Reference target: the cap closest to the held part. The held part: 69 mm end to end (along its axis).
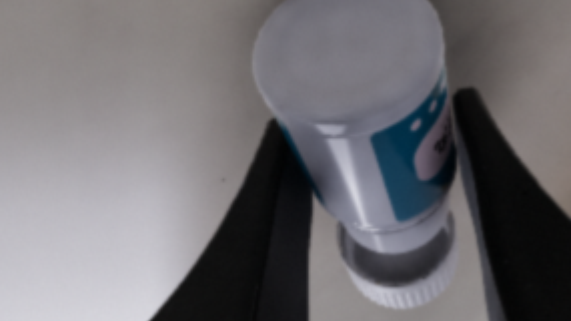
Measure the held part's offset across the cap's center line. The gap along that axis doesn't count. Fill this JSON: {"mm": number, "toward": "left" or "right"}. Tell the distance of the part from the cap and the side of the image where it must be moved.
{"mm": 2.2, "toward": "left"}
